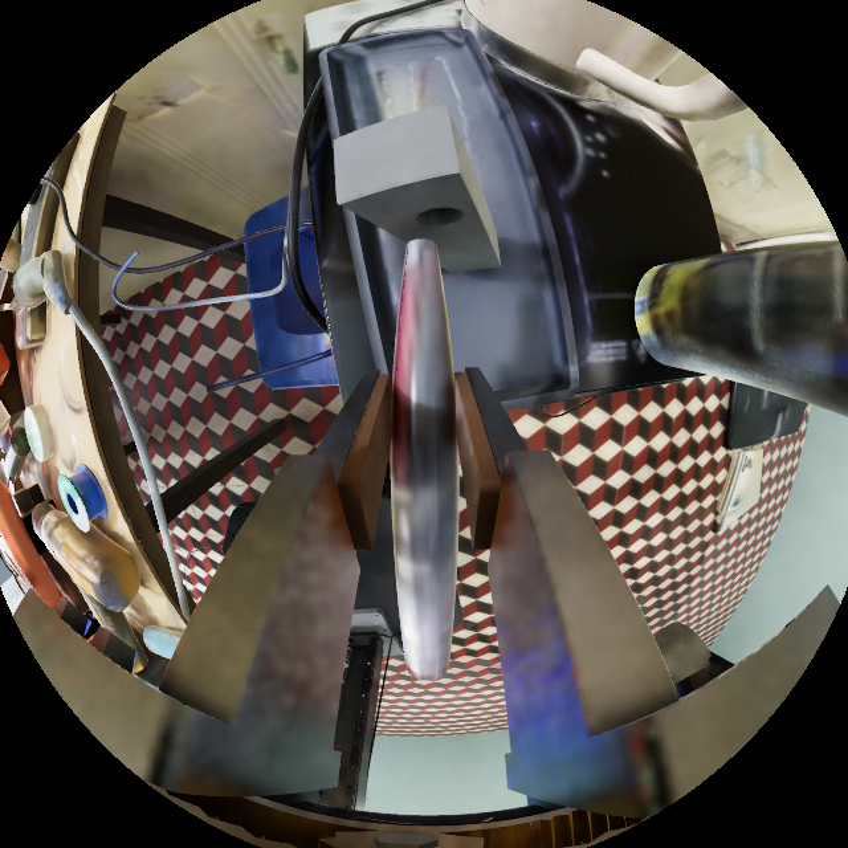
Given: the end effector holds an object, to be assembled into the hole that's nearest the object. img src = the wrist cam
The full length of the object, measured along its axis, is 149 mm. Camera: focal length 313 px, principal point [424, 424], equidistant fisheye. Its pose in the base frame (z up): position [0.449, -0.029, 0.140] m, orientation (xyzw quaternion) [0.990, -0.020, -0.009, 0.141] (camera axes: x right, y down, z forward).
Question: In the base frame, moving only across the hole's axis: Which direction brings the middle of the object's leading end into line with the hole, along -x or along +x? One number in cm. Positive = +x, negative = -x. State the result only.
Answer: 0.50
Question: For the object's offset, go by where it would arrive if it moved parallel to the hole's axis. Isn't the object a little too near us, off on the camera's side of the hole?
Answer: No
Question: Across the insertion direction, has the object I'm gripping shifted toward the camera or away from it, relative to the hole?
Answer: It has shifted away from the camera.
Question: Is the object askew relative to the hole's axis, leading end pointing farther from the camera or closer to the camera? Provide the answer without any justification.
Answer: Farther
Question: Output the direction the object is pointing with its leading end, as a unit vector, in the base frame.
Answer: [0.03, 1.00, -0.09]
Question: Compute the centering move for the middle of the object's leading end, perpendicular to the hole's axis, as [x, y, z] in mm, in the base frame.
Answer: [5.0, 0.3, 7.1]
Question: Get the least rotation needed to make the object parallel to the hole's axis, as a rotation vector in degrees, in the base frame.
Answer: [5, 0, 6]
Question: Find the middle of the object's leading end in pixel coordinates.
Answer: [421, 244]
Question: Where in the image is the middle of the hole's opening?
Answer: [439, 217]
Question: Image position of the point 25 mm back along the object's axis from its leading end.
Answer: [422, 335]
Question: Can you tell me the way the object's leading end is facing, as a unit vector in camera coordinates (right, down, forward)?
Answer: [-0.01, -0.98, -0.19]
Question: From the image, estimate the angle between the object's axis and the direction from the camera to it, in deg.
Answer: 68
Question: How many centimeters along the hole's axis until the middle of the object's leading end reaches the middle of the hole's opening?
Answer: 0.49 cm
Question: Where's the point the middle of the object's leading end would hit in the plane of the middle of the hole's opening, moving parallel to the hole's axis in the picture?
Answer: [419, 228]
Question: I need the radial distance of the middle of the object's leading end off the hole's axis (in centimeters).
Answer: 0.87
